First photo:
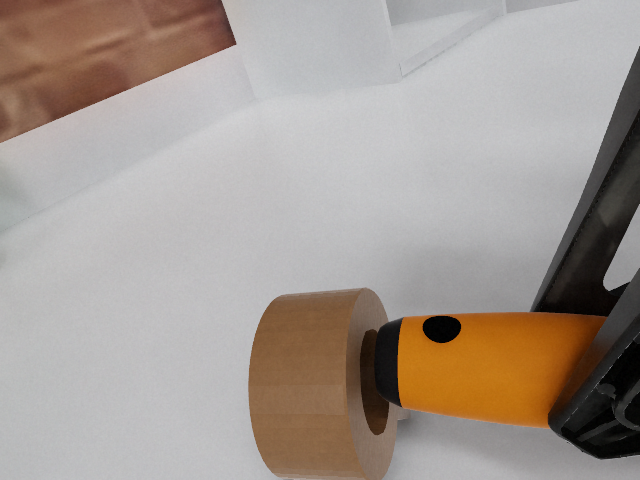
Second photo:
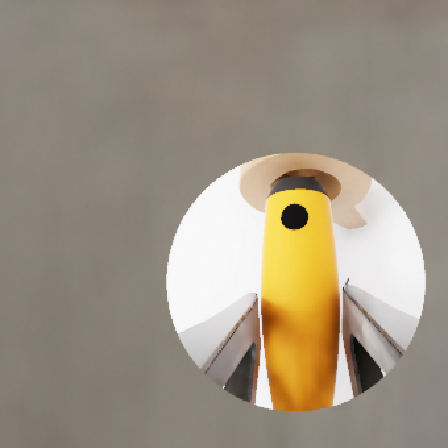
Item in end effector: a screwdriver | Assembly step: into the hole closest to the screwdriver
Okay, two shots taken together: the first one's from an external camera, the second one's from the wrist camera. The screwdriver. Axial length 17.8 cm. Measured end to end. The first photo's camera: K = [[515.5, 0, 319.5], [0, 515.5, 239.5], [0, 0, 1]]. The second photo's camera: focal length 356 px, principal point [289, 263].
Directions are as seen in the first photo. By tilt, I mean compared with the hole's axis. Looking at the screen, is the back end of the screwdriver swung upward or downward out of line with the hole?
downward
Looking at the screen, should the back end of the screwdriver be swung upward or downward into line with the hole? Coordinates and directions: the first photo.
upward
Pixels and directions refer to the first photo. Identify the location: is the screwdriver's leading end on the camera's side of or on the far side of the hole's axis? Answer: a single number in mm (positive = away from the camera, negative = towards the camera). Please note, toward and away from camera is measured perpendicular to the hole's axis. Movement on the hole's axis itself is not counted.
-9.0
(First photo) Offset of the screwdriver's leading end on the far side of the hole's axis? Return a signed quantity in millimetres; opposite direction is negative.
-9.0
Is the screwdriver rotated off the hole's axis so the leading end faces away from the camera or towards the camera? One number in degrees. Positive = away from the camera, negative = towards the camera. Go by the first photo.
-4
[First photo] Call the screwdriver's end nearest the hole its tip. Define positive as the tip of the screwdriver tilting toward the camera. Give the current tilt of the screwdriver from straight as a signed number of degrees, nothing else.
4
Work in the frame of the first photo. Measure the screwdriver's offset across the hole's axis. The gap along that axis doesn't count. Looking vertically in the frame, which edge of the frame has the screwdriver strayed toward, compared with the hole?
The top edge
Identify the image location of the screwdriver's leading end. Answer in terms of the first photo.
[380, 360]
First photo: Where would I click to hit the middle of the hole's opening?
[375, 380]
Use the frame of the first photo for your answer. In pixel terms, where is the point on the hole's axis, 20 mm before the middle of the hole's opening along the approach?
[451, 379]
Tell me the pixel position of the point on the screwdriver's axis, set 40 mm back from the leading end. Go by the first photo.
[551, 369]
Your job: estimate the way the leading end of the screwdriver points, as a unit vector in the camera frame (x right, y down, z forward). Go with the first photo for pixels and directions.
[-0.95, 0.02, 0.31]
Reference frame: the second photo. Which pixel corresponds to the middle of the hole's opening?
[305, 190]
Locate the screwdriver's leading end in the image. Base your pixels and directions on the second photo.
[297, 186]
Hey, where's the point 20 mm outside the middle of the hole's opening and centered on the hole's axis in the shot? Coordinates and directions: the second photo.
[307, 238]
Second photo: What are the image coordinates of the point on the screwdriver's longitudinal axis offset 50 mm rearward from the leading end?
[300, 329]
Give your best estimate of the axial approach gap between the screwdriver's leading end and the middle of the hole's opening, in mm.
4.0 mm
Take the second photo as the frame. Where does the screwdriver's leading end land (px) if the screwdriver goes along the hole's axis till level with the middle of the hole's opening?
[297, 176]
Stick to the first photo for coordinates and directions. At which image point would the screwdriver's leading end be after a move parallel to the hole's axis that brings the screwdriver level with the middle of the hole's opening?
[365, 360]
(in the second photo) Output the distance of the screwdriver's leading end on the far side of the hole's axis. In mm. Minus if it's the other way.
-10.0
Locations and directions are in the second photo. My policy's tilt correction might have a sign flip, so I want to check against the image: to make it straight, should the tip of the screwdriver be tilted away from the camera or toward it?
The tip should be tilted away from the camera.
